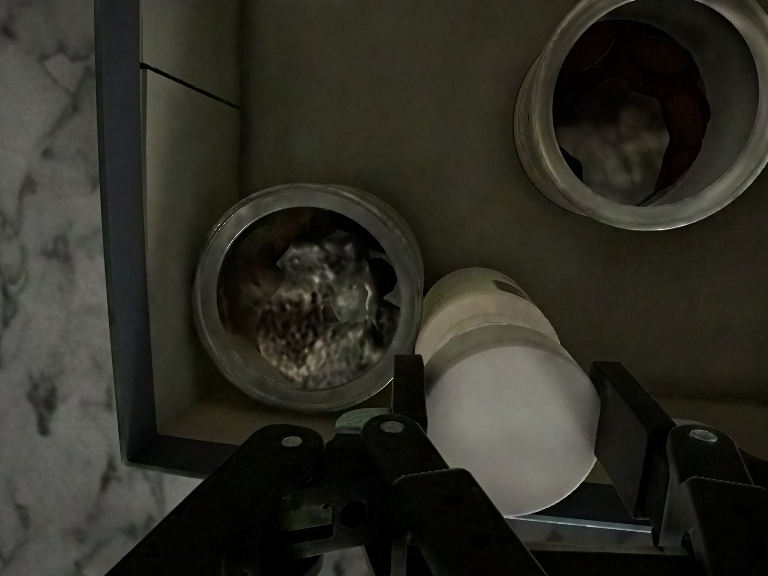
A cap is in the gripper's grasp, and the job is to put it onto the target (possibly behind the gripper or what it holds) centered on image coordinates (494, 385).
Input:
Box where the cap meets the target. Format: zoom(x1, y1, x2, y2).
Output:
zoom(340, 220, 620, 500)
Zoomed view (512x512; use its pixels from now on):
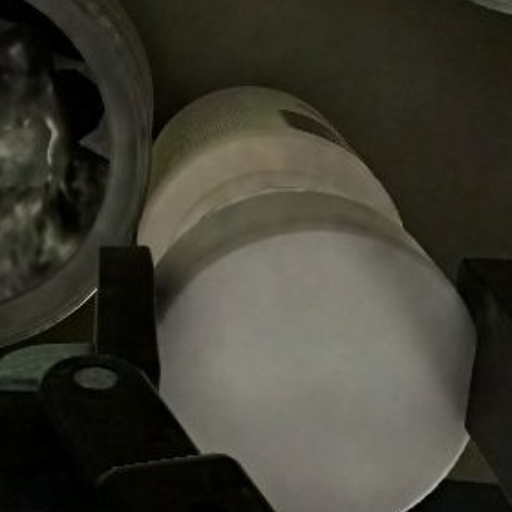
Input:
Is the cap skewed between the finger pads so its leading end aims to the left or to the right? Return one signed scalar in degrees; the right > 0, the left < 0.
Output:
0
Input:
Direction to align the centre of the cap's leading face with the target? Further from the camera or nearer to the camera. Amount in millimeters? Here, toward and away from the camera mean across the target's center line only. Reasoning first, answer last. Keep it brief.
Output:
Leading end at (290, 343), target at (282, 302)
Gap along the axis ≈ 29.4 mm
Pushed straight on, it lands at (272, 284)
Its miss has a component of 20.0 px nearer to the camera
Scale that way ≈ 5.61 px/mm
Offset = 20.0 / 5.61 = 3.6 mm
Final answer: further, 3.6 mm
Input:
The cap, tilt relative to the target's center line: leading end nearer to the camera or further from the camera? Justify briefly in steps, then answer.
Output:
If it were straight, the cap would be seen about 21° from end-on
It's seen about 25° from end-on
Its tail end leans 25 - 21 = 4° further from the camera, so its leading end points nearer to the camera
Final answer: nearer
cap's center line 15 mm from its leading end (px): (308, 388)
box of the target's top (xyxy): [164, 188, 402, 414]
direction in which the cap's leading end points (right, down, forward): [0.01, -0.22, 0.97]
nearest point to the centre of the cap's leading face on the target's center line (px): (302, 363)
